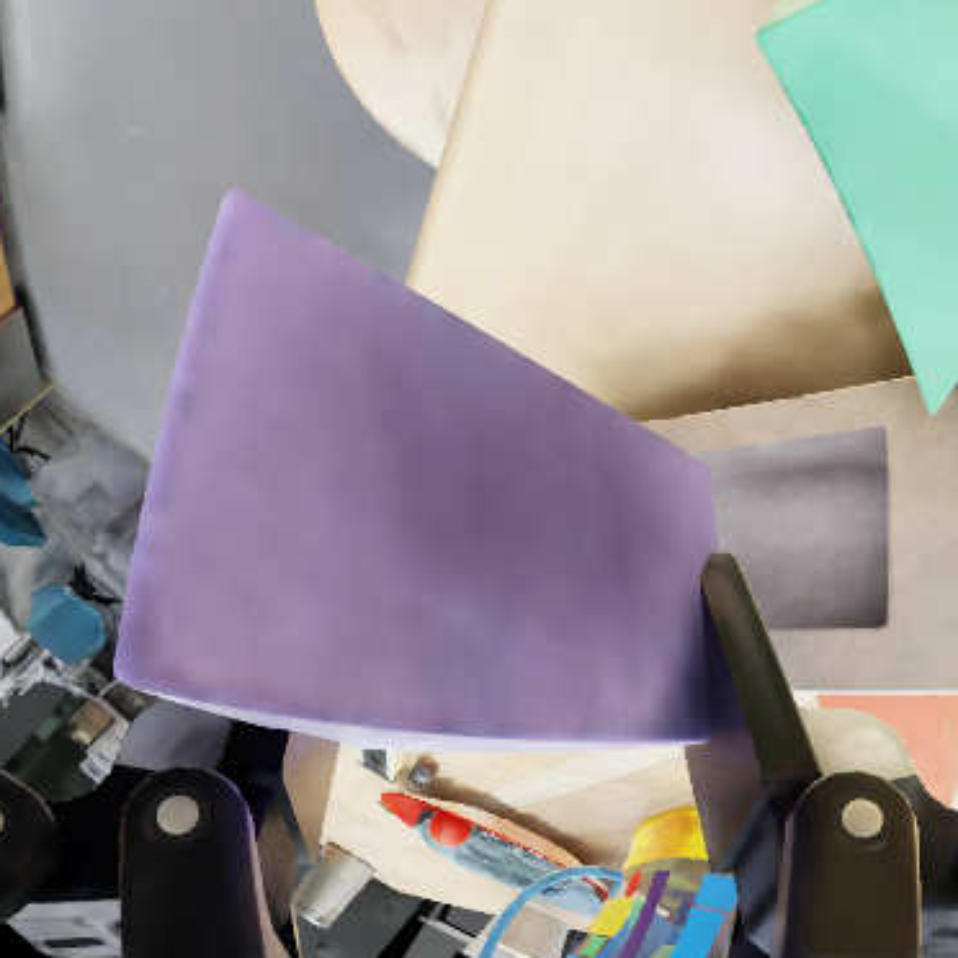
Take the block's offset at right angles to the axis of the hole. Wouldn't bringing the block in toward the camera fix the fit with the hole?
Yes
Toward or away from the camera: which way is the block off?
Away from the camera
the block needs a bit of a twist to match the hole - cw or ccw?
cw
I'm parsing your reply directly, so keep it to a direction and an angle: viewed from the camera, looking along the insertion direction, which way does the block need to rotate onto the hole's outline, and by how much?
clockwise 10.7°
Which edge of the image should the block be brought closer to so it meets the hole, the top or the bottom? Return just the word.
top
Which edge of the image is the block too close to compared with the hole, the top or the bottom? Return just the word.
bottom
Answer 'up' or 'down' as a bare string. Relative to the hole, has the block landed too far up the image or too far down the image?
down
